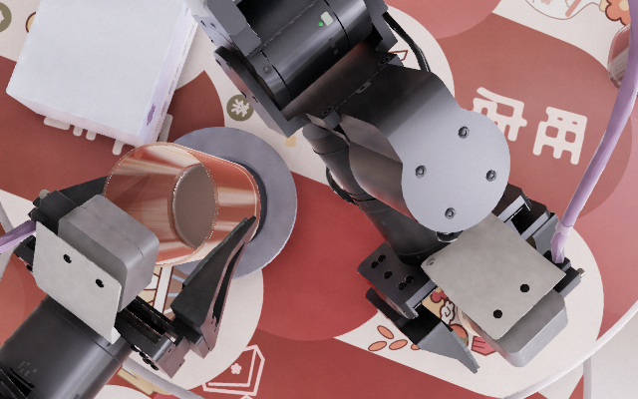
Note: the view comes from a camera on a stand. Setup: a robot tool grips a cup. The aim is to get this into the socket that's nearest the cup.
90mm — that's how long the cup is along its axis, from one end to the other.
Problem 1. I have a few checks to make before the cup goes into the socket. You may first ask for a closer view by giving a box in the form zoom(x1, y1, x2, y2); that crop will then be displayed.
zoom(150, 140, 320, 310)
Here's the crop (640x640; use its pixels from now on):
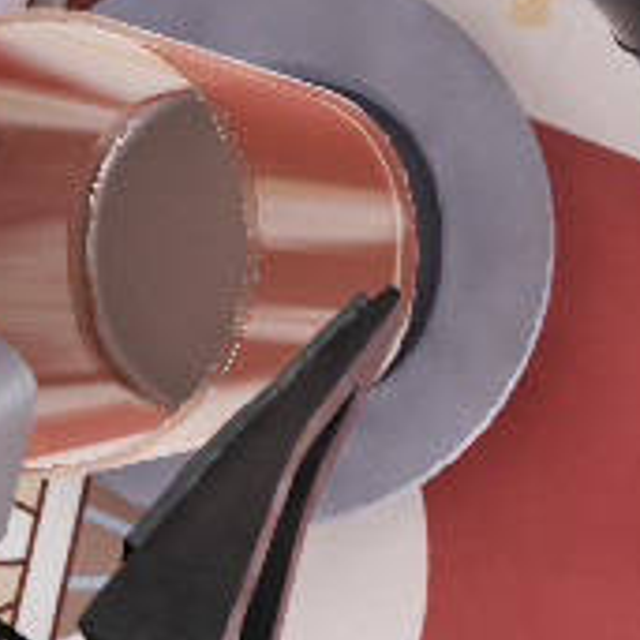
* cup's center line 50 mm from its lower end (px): (141, 248)
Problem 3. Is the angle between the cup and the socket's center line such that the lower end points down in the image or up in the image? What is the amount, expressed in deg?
up, 4°
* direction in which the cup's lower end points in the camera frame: [0.21, 0.03, 0.98]
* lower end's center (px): (250, 253)
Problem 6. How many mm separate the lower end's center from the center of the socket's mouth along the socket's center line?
Unclear when looking along the axis: probably 0 to 42 mm. A side view would help.
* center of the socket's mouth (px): (263, 237)
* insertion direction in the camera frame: [-0.07, 0.10, 0.99]
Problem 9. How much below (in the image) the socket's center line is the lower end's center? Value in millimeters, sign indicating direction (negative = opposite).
4
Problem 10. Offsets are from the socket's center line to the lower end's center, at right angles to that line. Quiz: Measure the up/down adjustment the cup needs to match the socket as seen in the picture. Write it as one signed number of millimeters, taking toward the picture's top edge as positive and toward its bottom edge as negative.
+4 mm
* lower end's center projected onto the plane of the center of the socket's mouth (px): (256, 259)
